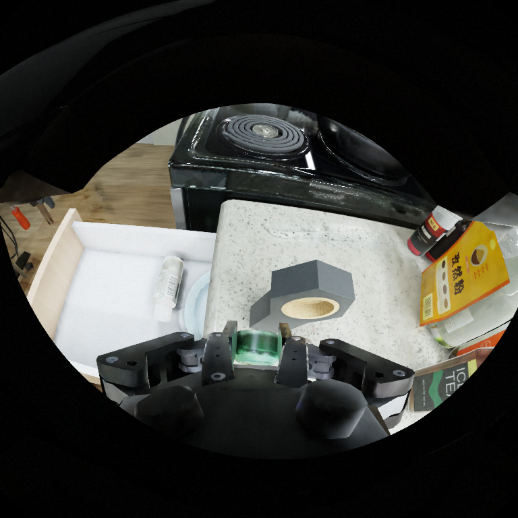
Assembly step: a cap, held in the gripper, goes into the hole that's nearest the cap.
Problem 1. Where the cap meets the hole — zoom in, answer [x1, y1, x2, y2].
[130, 150, 390, 410]
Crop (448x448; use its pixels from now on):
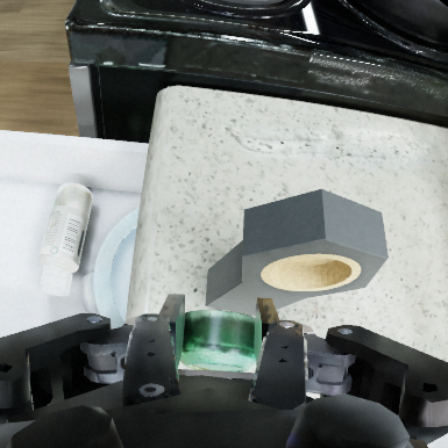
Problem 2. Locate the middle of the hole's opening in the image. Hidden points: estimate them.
(311, 274)
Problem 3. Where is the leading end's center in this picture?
(220, 321)
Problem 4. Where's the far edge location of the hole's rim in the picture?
(307, 288)
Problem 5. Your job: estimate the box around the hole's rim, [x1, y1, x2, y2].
[270, 258, 351, 288]
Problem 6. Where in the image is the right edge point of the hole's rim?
(351, 274)
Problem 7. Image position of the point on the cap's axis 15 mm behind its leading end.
(217, 352)
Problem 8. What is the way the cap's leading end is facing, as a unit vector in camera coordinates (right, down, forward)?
[0.07, -0.83, 0.55]
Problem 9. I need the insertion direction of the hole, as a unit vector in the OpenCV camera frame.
[0.06, -0.83, 0.55]
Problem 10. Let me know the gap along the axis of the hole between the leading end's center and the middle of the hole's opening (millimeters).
26.6
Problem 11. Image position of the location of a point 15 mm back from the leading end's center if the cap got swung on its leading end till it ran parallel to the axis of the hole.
(218, 352)
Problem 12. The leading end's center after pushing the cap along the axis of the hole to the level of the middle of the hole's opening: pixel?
(223, 269)
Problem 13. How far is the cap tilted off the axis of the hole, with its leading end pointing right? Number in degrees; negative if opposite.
1
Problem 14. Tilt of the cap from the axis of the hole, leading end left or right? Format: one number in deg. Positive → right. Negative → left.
1
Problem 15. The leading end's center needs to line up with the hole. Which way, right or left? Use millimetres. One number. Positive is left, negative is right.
-43.6
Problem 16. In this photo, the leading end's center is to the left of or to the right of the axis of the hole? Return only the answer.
left
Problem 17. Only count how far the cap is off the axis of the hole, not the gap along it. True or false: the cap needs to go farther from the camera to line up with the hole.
True
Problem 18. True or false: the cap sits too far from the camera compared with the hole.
False
